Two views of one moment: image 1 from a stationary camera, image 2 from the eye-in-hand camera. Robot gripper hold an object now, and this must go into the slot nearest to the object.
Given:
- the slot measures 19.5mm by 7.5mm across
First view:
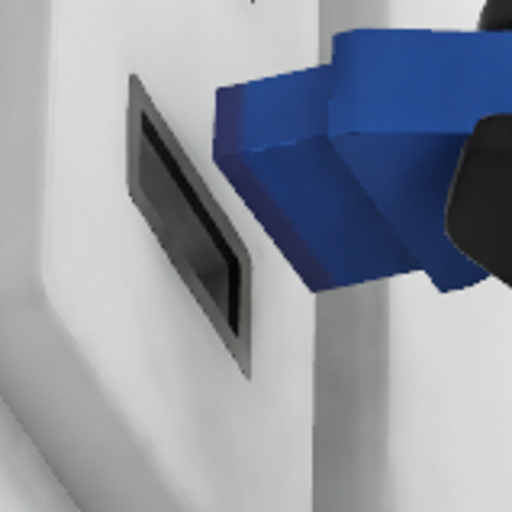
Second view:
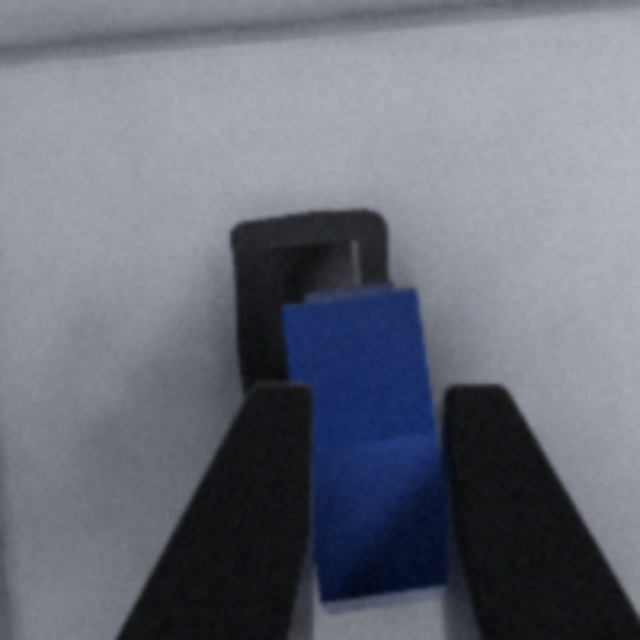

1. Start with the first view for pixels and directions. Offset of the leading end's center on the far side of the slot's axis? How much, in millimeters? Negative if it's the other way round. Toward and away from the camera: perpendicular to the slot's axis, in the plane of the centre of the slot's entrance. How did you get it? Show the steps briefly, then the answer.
The first view: leading end at (263, 192), slot at (190, 225)
The second view: leading end at (368, 409), slot at (320, 370)
Let g be the gap along the axis, d the offset away from the first view's camera, and s the offset downward in the first view
s ≈ -1.1 mm
In the first view it looks 5.8 mm out along the axis: 0.95 g + 0.31 d = 5.8
In the second view it looks 3.5 mm out along the axis: 0.26 g + 0.8 d + 0.55 s = 3.5
Solving: g = 5.0 mm, d = 3.5 mm
=> +3.5
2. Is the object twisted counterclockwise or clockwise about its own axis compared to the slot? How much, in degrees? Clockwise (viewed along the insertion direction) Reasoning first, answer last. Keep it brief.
Across its leading end, its midline runs from (262, 228) to (265, 156)
Matched to the slot, that would run from (261, 226) to (266, 157)
So it's rolled about 4° counterclockwise
=> counterclockwise, 4°
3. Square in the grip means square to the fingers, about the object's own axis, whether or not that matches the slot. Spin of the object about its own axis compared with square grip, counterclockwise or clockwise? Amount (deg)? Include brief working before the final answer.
Across its leading end, its midline runs from (262, 228) to (265, 156)
Square in the fingers, that would run from (259, 224) to (268, 159)
So it's rolled about 9° counterclockwise
=> counterclockwise, 9°
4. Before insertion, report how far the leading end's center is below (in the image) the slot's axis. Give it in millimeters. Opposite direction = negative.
-1.1
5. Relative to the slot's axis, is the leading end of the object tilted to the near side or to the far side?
far side
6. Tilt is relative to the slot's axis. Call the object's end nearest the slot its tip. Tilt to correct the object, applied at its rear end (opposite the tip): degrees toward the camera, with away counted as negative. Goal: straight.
-3°
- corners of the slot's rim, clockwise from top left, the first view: (139, 105), (241, 263), (239, 342), (137, 185)
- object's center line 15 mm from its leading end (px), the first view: (453, 151)
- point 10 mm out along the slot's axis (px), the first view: (317, 194)
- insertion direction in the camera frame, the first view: [-0.94, 0.22, 0.26]
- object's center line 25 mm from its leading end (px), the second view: (377, 510)
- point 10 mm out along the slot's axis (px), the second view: (327, 406)
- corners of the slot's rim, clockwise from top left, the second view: (259, 247), (359, 238), (380, 492), (281, 502)
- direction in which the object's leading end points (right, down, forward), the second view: [0.00, -0.04, 1.00]
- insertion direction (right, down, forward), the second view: [-0.06, -0.06, 1.00]
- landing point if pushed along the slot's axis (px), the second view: (363, 391)
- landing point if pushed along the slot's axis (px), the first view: (200, 207)
